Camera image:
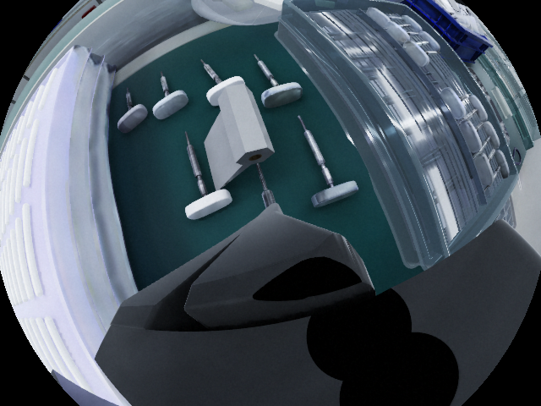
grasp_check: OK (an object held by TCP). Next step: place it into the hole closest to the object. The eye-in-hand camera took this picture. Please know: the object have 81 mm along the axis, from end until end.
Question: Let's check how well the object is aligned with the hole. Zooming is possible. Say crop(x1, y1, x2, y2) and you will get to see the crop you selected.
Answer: crop(200, 120, 300, 220)
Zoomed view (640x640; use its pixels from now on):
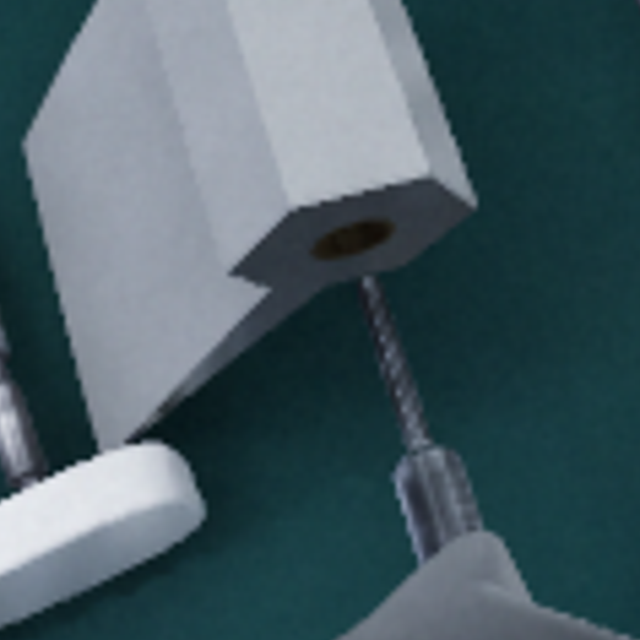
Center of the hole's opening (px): (353, 239)
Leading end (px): (366, 279)
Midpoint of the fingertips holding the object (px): (473, 632)
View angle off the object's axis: 59.3°
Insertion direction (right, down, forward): [-0.31, -0.94, 0.12]
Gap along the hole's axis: 0.28 cm
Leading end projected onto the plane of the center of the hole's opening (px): (357, 253)

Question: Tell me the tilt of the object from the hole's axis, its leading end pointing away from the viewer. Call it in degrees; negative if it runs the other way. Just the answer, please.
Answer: +11.6

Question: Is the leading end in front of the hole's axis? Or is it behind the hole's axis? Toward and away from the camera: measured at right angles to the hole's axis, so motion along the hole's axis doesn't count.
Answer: Behind

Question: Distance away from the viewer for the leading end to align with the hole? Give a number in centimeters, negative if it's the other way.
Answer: -0.35

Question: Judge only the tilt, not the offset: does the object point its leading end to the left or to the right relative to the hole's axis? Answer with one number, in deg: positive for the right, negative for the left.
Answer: +0.3
